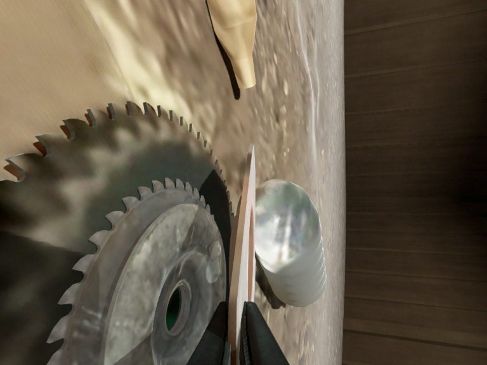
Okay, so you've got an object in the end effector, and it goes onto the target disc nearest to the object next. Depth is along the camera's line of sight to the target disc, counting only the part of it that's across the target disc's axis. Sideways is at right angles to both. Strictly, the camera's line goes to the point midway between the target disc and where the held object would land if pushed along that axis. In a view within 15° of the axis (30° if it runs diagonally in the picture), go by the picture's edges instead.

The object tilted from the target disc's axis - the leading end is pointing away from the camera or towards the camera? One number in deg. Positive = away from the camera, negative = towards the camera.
-13.8
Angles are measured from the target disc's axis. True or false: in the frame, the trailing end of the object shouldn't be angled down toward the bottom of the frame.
False
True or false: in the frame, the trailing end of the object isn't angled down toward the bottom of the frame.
True
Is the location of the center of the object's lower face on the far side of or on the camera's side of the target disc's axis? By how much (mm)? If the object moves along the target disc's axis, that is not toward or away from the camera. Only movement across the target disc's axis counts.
15.4 mm to the far side
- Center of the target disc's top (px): x=188, y=304
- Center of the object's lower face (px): x=234, y=254
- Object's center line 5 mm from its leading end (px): x=244, y=255
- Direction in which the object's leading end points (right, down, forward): [-1.00, -0.01, 0.08]
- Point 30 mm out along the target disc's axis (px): x=255, y=313
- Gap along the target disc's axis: 12.9 mm
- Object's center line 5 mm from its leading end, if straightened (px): x=243, y=255
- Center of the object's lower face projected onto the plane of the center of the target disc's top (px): x=210, y=253
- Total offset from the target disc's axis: 28.1 mm
